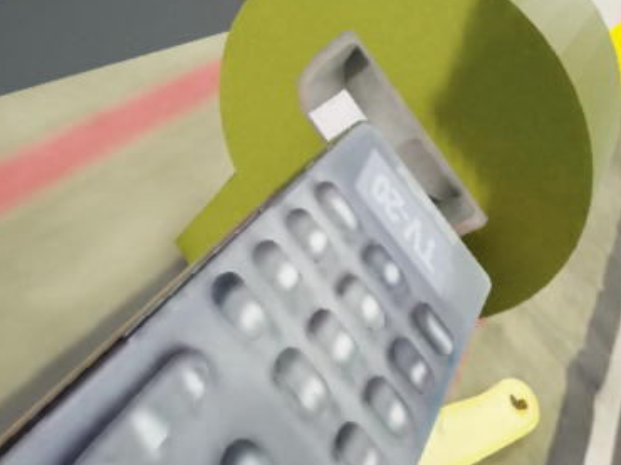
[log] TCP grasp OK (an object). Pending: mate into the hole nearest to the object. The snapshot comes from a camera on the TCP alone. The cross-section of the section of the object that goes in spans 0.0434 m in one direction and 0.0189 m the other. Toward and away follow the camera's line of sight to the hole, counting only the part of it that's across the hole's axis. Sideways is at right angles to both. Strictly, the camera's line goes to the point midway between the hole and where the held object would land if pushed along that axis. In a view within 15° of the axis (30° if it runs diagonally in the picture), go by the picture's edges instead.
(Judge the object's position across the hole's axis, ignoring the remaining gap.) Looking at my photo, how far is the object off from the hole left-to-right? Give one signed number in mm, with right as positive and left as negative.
+12.9 mm
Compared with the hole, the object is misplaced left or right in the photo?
Right
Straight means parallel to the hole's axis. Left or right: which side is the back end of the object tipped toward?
Right
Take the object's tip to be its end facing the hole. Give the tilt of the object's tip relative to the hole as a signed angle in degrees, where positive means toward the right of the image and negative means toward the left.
-3°
